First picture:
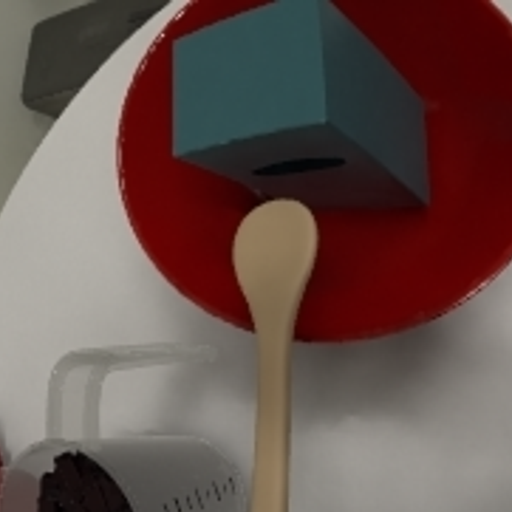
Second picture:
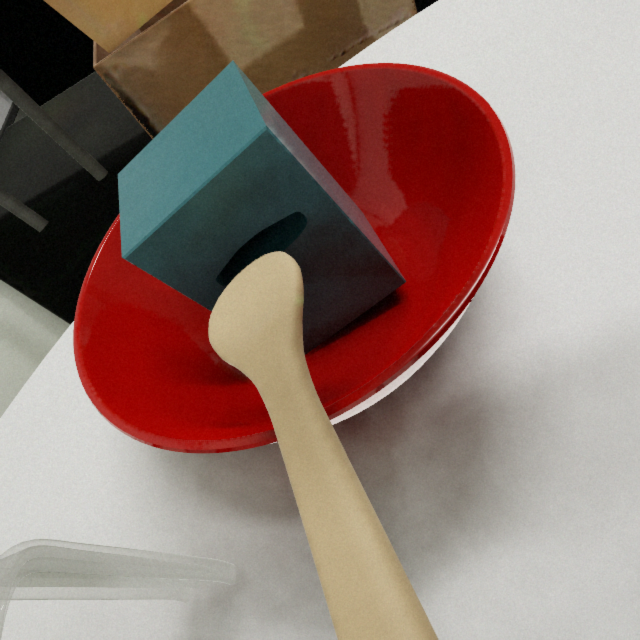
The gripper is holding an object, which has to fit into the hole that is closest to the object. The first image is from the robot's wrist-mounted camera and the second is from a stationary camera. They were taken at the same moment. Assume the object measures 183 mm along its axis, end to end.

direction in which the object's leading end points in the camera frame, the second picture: [-0.31, -0.53, 0.79]
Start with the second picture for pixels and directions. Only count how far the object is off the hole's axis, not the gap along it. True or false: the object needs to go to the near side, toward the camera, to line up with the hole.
False
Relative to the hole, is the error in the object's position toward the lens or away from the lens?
Toward the lens
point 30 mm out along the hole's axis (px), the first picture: (297, 253)
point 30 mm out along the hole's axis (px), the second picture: (285, 320)
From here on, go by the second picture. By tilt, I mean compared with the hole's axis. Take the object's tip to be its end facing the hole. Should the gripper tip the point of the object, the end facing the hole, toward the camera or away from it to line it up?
Toward the camera
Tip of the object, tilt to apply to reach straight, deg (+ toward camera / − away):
12°
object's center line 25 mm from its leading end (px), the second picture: (262, 325)
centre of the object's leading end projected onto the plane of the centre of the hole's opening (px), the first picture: (272, 159)
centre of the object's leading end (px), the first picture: (272, 203)
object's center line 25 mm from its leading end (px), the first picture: (274, 275)
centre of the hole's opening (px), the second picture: (260, 250)
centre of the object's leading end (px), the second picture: (242, 275)
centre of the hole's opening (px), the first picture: (296, 166)
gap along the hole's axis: 15.1 mm
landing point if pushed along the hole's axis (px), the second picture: (232, 242)
